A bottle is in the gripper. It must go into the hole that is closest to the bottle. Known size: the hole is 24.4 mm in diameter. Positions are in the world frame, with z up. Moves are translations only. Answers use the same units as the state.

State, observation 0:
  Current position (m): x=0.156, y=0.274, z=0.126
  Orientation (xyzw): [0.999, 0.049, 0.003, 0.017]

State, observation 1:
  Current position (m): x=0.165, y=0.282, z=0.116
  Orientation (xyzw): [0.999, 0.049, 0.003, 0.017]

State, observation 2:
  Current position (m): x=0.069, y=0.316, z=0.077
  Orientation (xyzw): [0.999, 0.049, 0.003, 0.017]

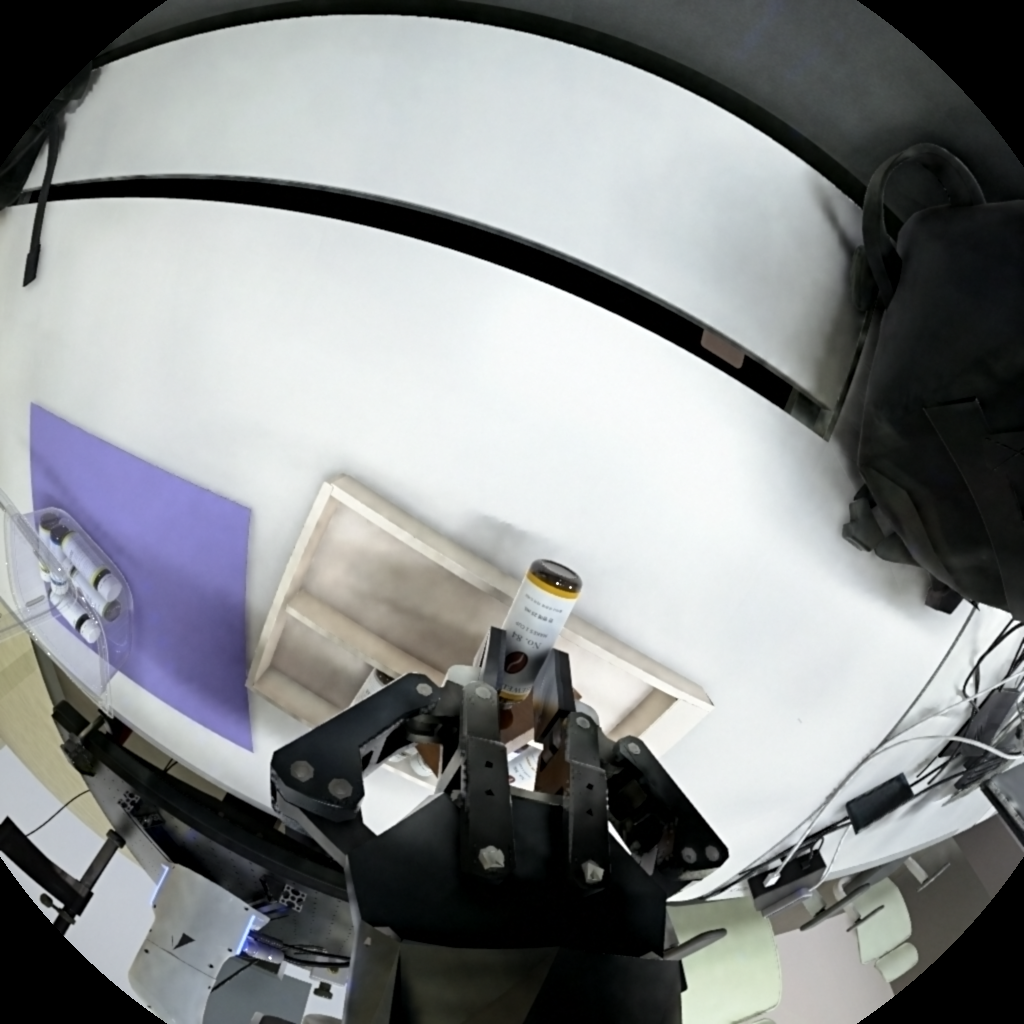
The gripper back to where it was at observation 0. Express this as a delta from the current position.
x=0.087, y=-0.042, z=0.049

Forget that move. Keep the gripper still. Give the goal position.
x=0.069, y=0.316, z=0.077
